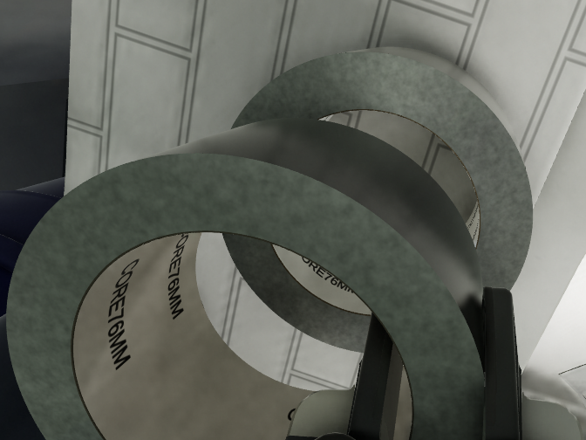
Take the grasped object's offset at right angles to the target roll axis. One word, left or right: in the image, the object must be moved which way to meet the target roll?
right
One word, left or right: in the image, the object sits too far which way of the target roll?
left
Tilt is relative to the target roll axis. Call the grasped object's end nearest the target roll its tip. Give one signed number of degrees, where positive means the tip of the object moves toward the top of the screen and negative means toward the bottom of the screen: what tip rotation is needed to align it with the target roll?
2
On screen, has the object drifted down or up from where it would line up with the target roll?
Down
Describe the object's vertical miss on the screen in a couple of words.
Too far down
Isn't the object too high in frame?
No
